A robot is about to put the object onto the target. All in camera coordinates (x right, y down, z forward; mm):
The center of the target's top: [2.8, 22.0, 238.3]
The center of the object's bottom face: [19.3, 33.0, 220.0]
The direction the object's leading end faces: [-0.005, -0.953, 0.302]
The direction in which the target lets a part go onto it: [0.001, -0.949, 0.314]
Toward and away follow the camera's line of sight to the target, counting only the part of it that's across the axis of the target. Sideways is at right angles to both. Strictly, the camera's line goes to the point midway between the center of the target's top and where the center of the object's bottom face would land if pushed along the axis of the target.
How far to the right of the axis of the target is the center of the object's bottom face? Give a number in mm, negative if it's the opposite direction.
17
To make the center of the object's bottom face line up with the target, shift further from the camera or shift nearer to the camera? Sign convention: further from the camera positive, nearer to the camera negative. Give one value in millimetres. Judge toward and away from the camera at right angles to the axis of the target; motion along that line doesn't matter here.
13
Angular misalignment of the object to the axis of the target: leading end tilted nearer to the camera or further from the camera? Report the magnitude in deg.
Nearer, 1 degree
